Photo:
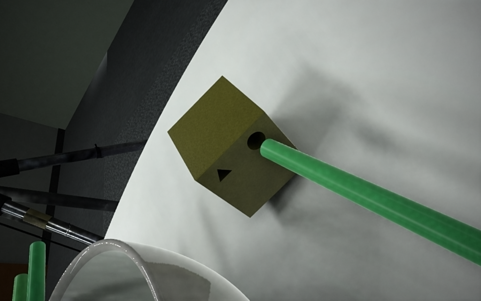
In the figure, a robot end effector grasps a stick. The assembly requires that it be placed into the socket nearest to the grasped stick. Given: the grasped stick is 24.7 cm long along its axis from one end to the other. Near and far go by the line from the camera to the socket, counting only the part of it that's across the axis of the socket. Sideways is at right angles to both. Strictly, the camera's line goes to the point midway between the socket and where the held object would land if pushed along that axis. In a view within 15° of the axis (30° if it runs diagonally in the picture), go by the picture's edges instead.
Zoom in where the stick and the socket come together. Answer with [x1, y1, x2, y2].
[210, 100, 310, 200]
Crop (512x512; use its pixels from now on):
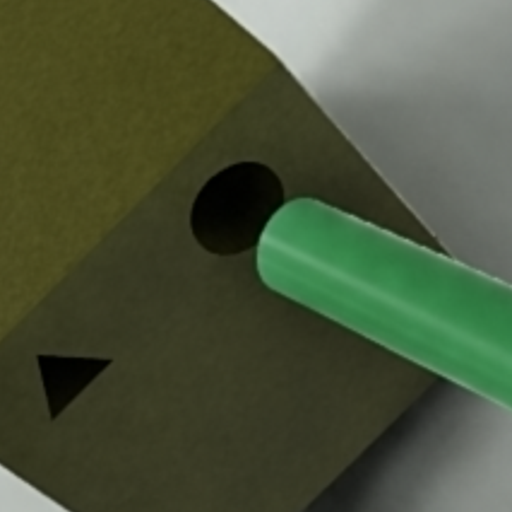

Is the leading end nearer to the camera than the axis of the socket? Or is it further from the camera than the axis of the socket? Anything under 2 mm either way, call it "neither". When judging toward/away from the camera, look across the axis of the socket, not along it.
neither

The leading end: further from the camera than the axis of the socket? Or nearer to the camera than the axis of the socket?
nearer

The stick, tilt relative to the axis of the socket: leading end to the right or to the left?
left

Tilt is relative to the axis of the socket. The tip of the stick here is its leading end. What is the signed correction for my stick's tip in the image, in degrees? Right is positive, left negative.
14°
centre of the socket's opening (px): (237, 209)
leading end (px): (295, 245)
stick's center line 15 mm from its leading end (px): (427, 308)
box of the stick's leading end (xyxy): [257, 197, 331, 291]
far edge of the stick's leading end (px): (318, 270)
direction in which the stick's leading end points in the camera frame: [-0.60, -0.32, 0.73]
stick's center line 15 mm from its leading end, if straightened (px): (394, 345)
